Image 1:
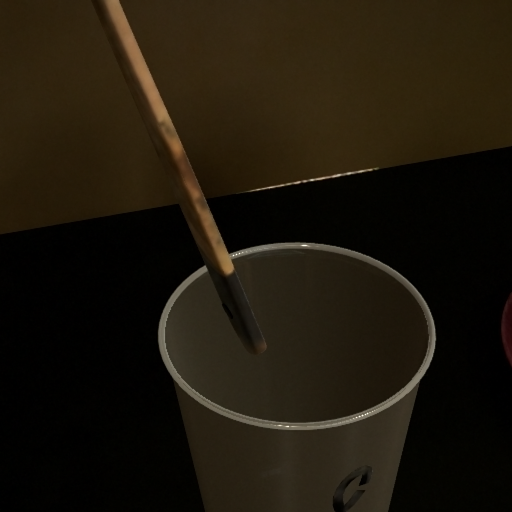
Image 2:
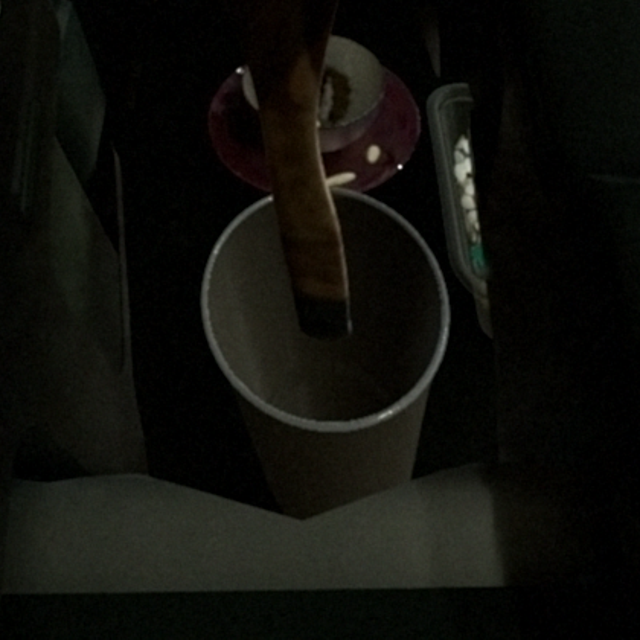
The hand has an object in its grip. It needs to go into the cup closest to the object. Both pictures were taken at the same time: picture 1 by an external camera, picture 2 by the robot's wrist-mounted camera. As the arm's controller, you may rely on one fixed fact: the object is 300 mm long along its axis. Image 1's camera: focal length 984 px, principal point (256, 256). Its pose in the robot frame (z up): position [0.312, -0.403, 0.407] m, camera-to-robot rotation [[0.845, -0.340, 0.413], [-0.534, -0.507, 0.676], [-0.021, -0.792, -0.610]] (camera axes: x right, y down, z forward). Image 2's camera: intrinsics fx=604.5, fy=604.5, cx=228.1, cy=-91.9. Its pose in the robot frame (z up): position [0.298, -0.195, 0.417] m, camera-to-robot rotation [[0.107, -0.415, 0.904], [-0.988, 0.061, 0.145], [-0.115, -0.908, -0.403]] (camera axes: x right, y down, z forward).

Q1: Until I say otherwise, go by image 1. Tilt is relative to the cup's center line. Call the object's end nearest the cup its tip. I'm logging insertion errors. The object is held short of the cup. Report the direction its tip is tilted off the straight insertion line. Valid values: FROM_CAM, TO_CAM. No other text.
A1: FROM_CAM

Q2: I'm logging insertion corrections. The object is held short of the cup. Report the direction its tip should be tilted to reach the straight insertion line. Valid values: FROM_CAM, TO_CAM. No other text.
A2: TO_CAM

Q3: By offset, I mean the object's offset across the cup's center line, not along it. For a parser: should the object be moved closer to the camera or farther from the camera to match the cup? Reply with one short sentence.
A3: It should be moved farther from the camera.

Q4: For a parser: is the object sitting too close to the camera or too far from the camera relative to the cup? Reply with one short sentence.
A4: It is too close to the camera.

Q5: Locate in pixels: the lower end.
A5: (254, 346)

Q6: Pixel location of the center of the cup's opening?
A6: (296, 324)

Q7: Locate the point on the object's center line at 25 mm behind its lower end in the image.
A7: (235, 299)

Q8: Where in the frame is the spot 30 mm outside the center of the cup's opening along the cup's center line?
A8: (296, 256)

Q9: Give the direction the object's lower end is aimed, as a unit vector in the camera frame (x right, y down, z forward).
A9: [0.25, 0.67, 0.70]

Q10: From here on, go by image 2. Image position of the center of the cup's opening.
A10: (320, 285)

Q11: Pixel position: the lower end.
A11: (328, 333)

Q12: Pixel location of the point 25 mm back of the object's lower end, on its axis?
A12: (326, 310)

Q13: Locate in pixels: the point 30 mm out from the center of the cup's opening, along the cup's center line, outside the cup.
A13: (316, 234)

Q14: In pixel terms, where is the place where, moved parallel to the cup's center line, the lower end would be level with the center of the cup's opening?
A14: (328, 334)

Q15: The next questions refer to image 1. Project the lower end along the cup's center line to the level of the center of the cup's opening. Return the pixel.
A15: (254, 348)
